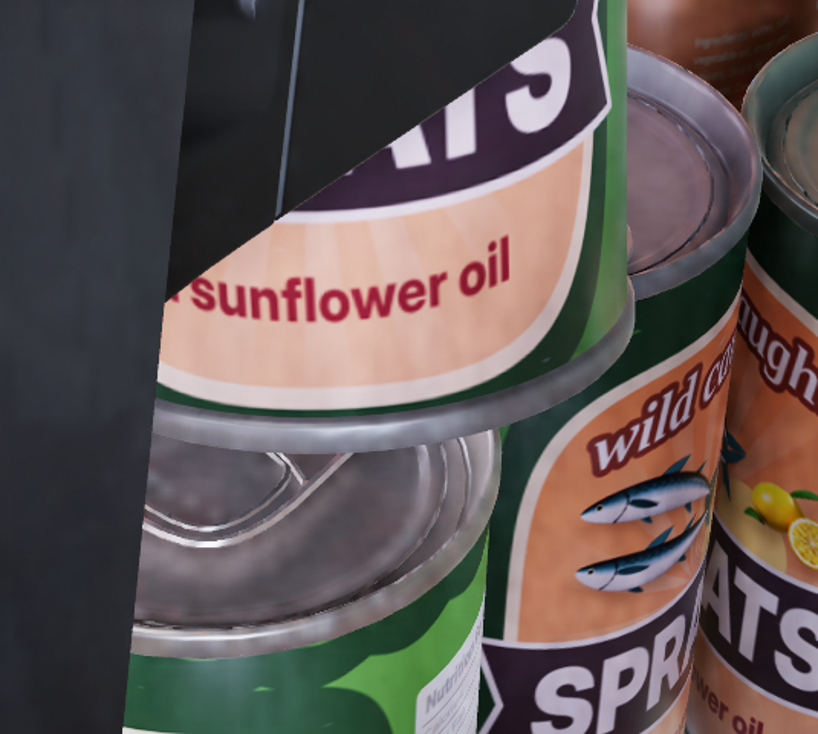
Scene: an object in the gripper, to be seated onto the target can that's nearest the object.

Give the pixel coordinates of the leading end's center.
(340, 324)

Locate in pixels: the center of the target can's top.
(209, 436)

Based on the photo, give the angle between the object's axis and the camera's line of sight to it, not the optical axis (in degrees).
66

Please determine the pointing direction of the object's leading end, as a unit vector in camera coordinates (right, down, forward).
[0.02, 0.91, 0.42]

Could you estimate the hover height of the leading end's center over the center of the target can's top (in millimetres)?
9

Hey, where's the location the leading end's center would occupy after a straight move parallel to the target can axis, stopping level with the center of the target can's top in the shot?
(339, 401)

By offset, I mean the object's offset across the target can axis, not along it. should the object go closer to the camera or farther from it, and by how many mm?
closer to the camera, 5 mm

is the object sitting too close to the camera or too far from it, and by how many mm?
too far from the camera, 5 mm

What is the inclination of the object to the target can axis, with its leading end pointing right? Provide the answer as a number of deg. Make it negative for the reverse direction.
+3

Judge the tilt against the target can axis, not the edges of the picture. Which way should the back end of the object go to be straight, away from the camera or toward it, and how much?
Toward the camera, 12 degrees.

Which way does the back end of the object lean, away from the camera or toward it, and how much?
Away from the camera, 12 degrees.

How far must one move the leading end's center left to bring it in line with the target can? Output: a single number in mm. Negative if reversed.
+12

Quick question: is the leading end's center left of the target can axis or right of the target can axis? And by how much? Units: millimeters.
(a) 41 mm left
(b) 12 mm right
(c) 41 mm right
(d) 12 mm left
b
